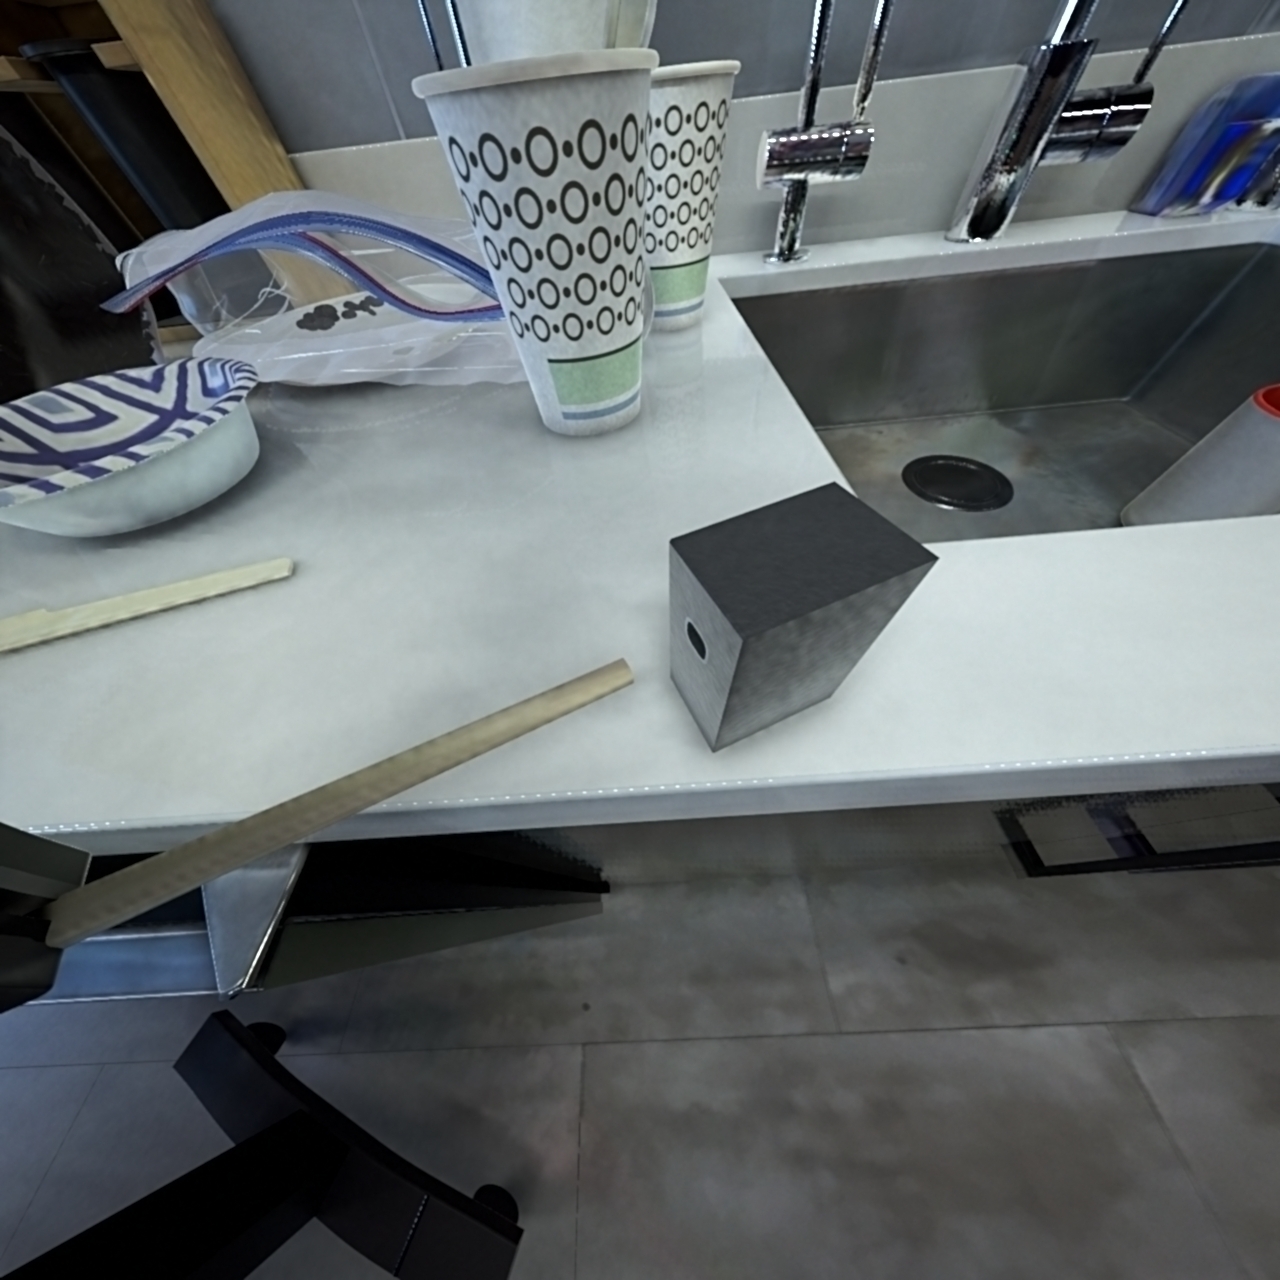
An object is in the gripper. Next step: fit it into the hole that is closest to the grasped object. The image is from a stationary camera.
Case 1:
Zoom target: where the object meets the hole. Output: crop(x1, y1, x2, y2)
crop(460, 510, 740, 790)
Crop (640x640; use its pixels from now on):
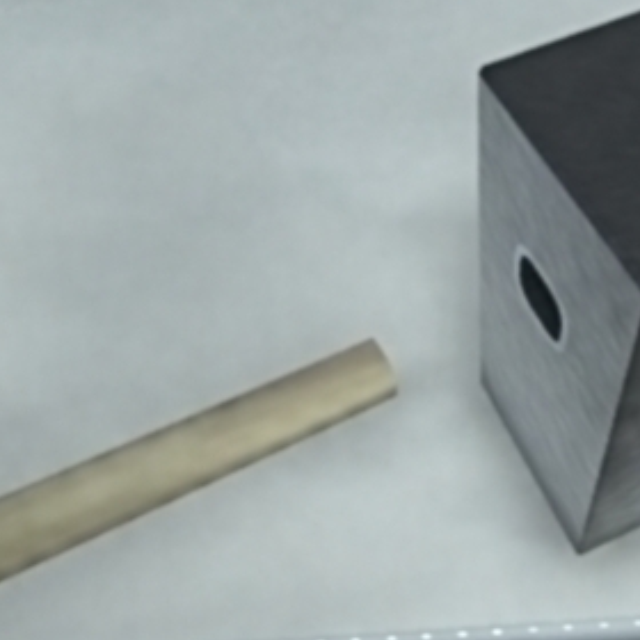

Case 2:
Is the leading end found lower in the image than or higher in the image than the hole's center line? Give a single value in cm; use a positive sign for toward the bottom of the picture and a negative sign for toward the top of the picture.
0.0

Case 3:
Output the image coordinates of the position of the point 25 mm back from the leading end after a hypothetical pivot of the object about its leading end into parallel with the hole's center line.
(109, 480)

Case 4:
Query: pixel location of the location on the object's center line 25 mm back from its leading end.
(105, 487)

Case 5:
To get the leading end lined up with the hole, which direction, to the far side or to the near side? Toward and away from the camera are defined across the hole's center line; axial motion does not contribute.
Far side

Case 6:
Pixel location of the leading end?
(383, 367)

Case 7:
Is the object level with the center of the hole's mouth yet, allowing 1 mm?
No

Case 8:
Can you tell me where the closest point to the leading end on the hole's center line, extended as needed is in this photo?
(379, 364)

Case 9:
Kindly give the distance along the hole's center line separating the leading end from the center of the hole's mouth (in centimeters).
1.6 cm

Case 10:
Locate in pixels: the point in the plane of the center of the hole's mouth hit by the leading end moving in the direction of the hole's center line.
(547, 299)

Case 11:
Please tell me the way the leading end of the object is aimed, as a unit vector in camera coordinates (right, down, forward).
[0.88, -0.36, 0.32]

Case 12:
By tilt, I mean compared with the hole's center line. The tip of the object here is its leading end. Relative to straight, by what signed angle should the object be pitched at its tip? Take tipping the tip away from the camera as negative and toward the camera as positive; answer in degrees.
+8.4°

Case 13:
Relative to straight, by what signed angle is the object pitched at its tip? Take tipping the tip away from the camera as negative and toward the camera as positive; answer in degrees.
-8.4°

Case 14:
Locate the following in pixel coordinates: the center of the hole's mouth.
(539, 298)
